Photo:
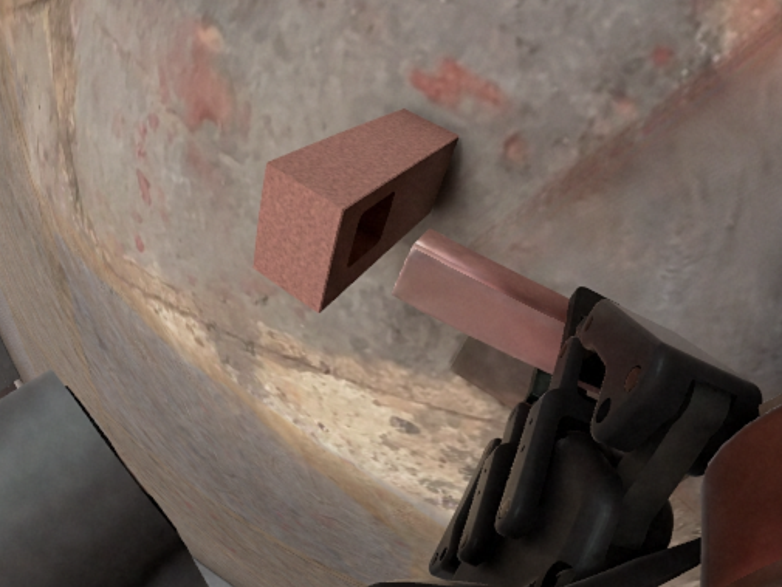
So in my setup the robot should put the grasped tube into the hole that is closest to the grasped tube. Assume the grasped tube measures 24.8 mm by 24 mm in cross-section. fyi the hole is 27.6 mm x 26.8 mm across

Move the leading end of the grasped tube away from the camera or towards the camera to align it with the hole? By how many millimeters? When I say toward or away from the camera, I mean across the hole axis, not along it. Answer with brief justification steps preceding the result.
Leading end at (410, 260), hole at (371, 229)
Gap along the axis ≈ 19.2 mm
Pushed straight in, it lands at (370, 237)
Its miss has a component of 3.3 px away from the camera
Scale that way ≈ 0.77 px/mm
Offset = 3.3 / 0.77 = 4.3 mm
So: Towards, 4.3 mm
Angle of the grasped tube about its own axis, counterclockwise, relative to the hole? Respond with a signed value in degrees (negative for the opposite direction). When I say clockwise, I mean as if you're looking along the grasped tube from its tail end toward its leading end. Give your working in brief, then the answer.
Across its leading end, its midline runs from (400, 284) to (422, 235)
Matched to the hole, that would run from (402, 282) to (420, 237)
So it's rolled about 10° clockwise
So: -10
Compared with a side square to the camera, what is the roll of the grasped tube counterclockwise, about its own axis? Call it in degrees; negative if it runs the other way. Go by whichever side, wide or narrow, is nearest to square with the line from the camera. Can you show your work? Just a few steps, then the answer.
Across its leading end, its midline runs from (400, 284) to (422, 235)
Square to the camera, that would run from (396, 287) to (425, 233)
So it's rolled about 27° counterclockwise
So: 27
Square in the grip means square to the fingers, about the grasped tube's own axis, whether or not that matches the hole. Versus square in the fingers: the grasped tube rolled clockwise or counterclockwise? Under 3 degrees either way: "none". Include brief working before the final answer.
Across its leading end, its midline runs from (400, 284) to (422, 235)
Square in the fingers, that would run from (402, 282) to (420, 237)
So it's rolled about 11° clockwise
So: Clockwise
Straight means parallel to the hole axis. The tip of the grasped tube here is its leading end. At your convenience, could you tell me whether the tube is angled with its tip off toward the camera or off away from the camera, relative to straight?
Toward
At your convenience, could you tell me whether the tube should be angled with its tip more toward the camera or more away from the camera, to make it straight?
Away
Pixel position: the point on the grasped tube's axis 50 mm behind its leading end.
(524, 318)
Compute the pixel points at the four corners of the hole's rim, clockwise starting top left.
(360, 214), (396, 189), (380, 241), (345, 270)
